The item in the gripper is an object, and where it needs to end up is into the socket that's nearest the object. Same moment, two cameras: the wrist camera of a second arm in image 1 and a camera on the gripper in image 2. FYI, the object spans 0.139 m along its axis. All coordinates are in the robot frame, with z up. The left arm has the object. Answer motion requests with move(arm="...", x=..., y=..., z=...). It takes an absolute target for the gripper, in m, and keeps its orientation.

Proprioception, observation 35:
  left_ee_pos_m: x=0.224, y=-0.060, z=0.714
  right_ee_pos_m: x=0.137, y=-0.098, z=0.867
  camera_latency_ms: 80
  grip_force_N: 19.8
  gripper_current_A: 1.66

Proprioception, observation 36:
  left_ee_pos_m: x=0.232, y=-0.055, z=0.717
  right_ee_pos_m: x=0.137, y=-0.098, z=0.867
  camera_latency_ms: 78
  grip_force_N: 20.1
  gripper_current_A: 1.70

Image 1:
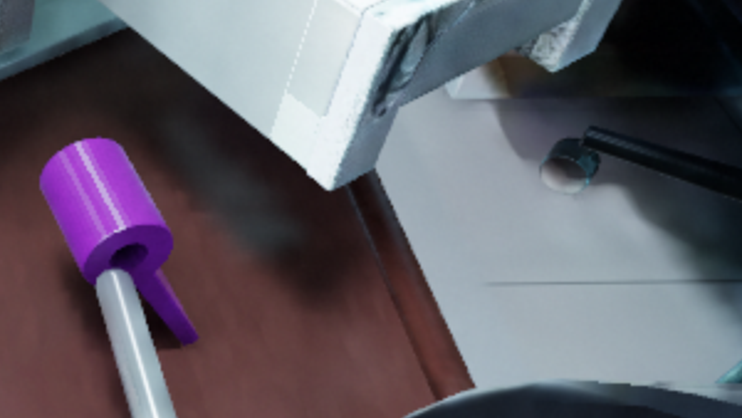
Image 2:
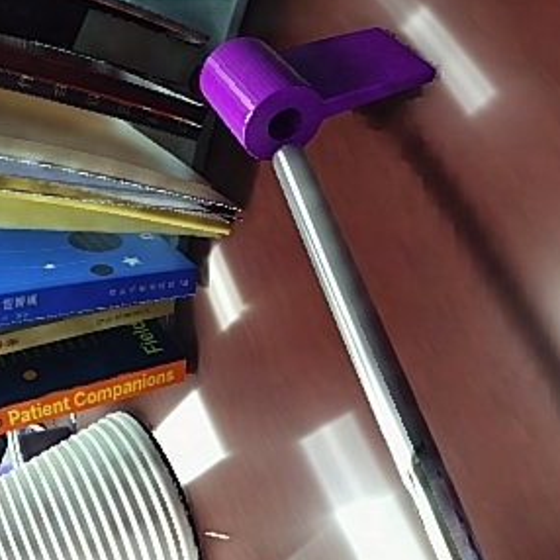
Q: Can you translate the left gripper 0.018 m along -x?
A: move(arm="left", x=0.214, y=-0.055, z=0.717)
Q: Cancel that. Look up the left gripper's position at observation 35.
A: x=0.224, y=-0.060, z=0.714
